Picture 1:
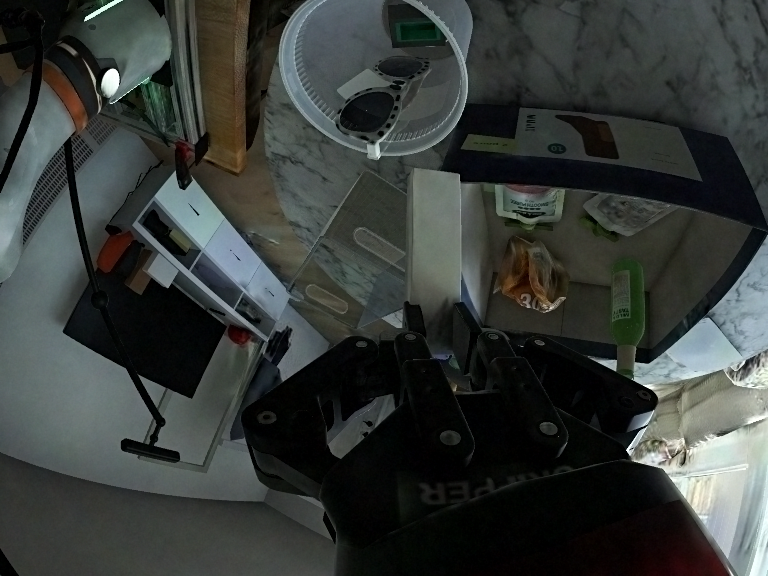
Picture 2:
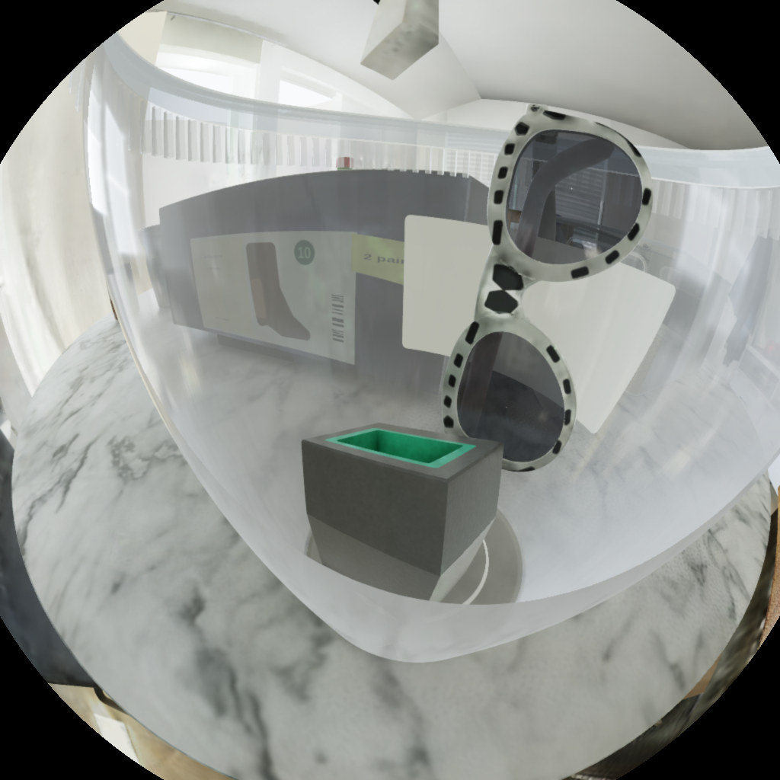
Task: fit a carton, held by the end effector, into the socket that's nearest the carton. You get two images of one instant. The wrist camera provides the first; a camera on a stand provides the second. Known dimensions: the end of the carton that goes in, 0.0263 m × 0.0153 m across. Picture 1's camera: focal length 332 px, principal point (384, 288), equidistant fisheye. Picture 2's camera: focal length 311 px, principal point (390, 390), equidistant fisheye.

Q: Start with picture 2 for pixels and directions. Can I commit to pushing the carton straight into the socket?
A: Not yet. Swing the carton's back end 5 degrees left, pivoting on its leading end. Twist it 16 degrees counterclockwise, as seen from its back end. Then push it straight in.
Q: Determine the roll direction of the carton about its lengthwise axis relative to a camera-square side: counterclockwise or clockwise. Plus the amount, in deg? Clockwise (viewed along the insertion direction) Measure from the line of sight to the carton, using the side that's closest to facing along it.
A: counterclockwise, 30 degrees
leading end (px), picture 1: (433, 175)
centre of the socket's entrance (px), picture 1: (418, 31)
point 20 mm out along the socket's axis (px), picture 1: (420, 47)
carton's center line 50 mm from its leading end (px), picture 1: (433, 264)
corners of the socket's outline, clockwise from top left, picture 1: (399, 24), (436, 22), (436, 38), (400, 40)
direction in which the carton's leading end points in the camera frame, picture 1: [0.03, -1.00, 0.08]
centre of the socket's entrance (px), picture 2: (398, 443)
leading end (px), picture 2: (397, 53)
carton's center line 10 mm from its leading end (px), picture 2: (399, 41)
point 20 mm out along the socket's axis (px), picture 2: (399, 360)
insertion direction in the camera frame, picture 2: [-0.01, 1.00, 0.09]
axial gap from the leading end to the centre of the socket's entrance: 129.5 mm
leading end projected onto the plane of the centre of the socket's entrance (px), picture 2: (397, 444)
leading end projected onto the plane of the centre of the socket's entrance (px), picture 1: (418, 30)
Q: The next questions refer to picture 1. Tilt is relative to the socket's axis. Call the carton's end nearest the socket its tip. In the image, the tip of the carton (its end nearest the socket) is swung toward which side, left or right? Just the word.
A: right
